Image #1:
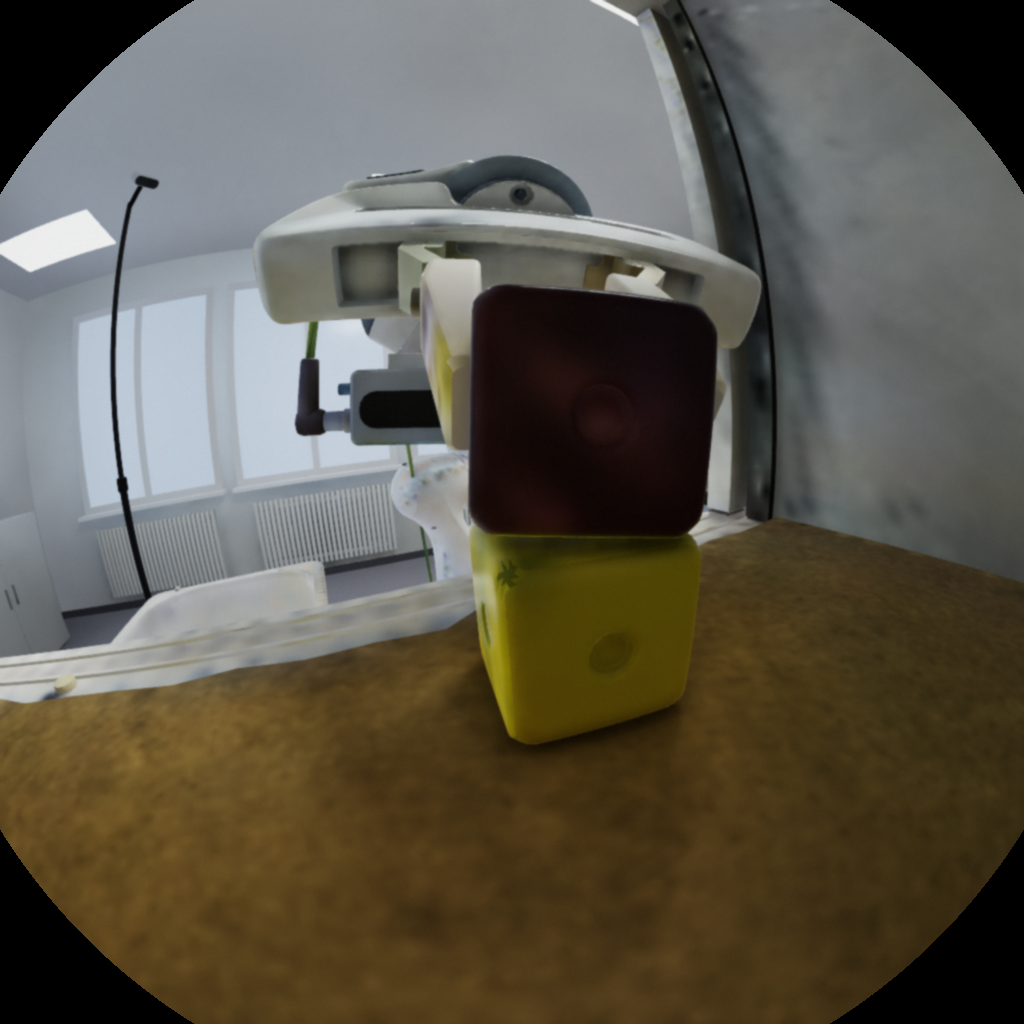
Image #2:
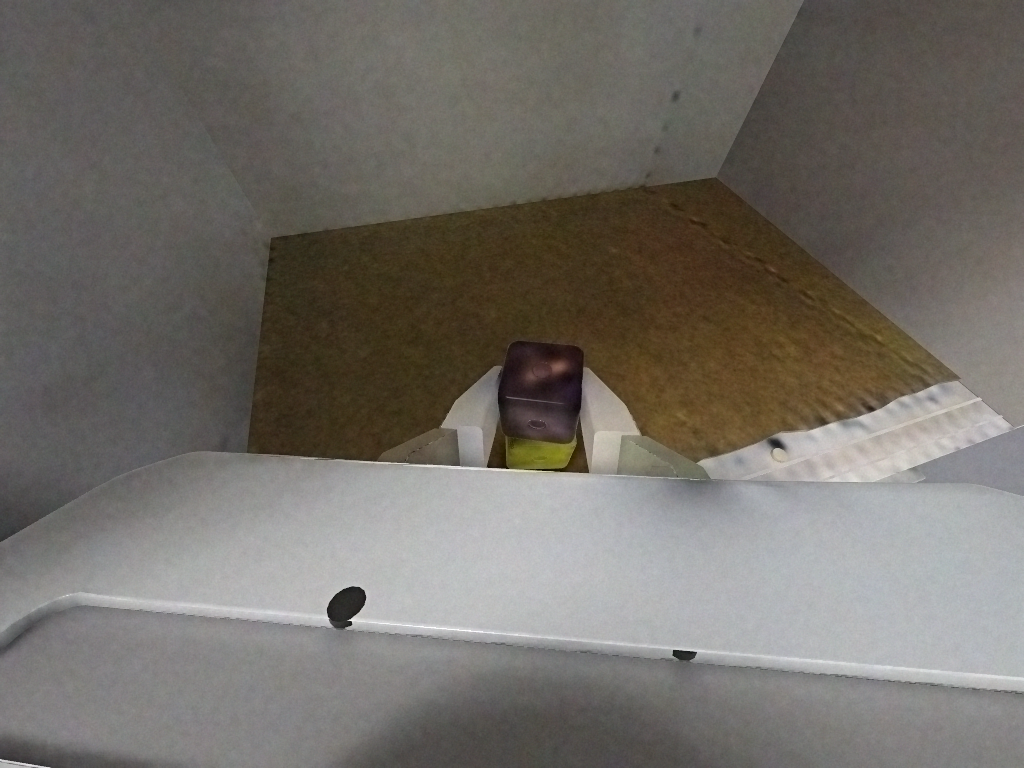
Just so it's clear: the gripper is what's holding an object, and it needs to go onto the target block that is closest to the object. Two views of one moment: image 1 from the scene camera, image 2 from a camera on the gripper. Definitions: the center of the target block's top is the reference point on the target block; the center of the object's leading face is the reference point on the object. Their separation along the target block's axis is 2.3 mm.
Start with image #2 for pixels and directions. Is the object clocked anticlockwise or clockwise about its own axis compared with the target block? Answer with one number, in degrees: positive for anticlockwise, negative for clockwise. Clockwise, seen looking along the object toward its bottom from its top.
-12

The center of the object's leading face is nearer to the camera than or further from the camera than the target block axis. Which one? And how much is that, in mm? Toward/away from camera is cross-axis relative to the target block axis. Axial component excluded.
further, 0.1 mm

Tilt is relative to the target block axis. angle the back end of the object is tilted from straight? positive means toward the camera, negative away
-2°

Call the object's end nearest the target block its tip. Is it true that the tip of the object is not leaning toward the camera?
No

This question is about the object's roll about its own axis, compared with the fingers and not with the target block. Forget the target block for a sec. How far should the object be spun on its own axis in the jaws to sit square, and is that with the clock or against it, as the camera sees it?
5 degrees against the clock

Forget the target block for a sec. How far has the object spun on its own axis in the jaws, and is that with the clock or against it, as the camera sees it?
5 degrees with the clock

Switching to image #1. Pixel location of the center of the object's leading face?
(573, 509)

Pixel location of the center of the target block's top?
(575, 521)

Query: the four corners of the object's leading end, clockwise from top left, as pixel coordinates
(482, 486), (634, 491), (700, 543), (470, 540)

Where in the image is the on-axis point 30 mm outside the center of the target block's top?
(570, 355)

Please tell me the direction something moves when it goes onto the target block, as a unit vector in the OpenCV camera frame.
[0.05, 0.97, 0.24]

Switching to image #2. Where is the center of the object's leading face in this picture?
(540, 412)

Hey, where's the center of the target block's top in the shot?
(539, 414)

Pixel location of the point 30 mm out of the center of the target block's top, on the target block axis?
(545, 383)

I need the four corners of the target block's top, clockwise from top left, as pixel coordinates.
(506, 388), (567, 386), (576, 443), (509, 445)

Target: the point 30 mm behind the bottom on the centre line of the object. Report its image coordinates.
(542, 377)

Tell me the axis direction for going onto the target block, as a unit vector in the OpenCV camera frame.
[-0.02, 0.55, 0.83]

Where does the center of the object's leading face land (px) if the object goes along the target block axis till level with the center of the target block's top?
(540, 414)

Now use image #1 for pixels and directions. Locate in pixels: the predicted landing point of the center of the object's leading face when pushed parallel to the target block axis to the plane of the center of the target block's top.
(573, 522)
